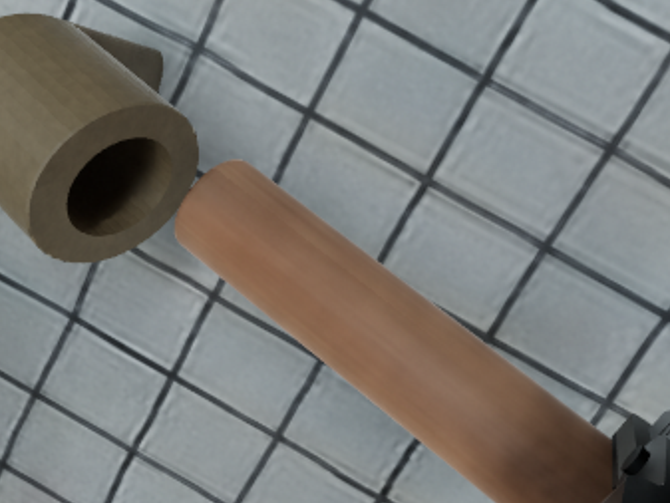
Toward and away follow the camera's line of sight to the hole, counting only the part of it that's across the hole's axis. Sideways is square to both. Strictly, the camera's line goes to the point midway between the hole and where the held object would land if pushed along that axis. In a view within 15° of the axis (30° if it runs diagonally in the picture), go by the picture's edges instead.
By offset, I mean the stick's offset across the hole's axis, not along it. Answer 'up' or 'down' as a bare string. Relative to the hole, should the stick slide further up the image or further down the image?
down
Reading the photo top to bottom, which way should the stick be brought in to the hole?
Toward the bottom
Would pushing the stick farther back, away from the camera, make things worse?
Yes
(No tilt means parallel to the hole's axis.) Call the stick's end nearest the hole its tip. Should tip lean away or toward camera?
away
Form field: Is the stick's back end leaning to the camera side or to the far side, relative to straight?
The back end leans 8° to the far side.
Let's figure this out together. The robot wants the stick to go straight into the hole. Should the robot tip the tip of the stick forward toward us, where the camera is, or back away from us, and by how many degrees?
Back away from us, 8 degrees.
